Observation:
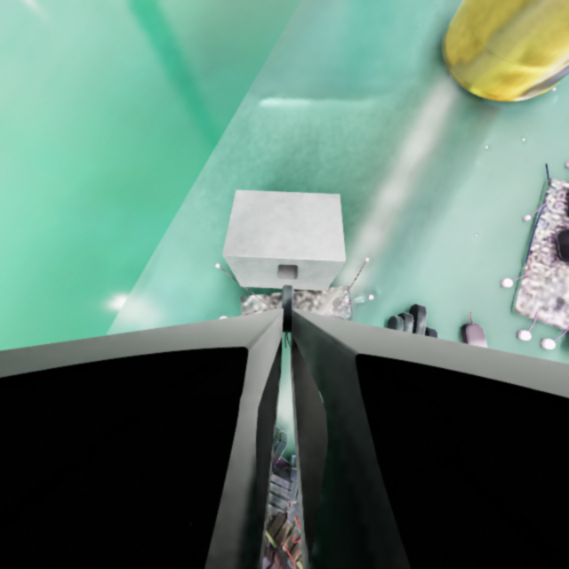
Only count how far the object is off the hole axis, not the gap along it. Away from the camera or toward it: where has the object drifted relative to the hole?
Toward it
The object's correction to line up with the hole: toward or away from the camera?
Away
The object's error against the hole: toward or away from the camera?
Toward
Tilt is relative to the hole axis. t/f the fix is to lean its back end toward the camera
true
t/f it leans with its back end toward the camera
false
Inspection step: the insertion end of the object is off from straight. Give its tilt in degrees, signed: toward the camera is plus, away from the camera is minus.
17.0°
